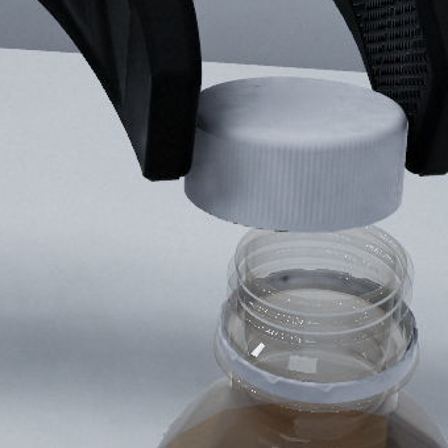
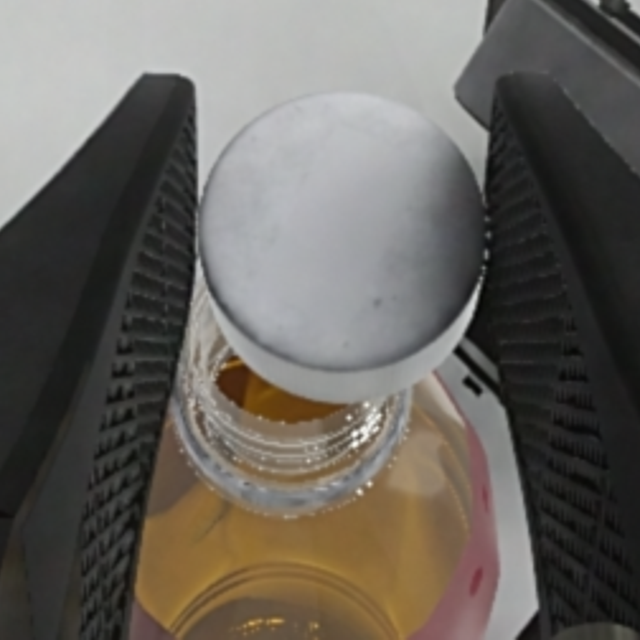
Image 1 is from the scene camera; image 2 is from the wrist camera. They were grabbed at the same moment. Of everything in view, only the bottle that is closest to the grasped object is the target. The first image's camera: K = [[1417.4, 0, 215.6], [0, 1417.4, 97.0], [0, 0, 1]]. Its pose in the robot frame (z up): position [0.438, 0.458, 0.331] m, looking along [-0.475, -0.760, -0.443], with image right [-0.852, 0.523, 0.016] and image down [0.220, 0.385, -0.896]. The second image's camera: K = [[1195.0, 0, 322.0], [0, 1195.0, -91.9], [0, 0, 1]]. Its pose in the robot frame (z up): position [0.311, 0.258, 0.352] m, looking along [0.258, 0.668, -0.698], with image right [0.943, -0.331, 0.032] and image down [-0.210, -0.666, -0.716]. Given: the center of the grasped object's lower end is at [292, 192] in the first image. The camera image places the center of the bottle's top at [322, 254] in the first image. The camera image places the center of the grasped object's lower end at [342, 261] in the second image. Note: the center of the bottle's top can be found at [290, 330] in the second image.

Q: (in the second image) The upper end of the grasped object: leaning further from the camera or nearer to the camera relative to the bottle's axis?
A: nearer
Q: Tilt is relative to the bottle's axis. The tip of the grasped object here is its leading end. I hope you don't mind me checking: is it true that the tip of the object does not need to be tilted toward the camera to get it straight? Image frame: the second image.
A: No
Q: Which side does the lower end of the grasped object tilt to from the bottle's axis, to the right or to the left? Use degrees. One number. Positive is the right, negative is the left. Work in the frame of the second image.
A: 3
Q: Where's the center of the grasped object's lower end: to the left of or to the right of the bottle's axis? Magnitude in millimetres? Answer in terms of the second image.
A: 5.4 mm right
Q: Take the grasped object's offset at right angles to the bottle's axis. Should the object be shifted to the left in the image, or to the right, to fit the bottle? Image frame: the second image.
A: It should be shifted to the left.
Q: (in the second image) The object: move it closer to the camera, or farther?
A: Closer
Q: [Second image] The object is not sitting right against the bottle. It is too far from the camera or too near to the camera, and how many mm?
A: Too far from the camera, by 2.4 mm.
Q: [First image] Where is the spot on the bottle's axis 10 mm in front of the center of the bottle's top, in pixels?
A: [326, 194]
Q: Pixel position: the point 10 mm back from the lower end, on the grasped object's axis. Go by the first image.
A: [296, 123]
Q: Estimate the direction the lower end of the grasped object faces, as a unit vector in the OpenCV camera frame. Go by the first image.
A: [-0.04, 0.96, 0.29]
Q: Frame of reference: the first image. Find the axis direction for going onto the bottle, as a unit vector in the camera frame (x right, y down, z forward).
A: [-0.02, 0.90, 0.44]
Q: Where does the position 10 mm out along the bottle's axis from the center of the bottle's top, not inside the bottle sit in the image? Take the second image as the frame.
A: [291, 287]
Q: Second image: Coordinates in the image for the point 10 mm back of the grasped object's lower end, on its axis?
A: [341, 226]
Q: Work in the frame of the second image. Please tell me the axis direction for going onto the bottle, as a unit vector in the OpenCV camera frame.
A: [-0.03, 0.72, 0.70]
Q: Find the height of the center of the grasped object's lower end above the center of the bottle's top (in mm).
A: 12.2
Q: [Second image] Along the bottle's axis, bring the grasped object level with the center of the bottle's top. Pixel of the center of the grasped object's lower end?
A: [338, 313]
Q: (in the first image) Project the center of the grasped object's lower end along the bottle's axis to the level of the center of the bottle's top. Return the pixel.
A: [289, 266]
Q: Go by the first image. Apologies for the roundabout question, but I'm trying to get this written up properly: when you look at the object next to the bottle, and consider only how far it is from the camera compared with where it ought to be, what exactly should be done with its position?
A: Move it farther from the camera
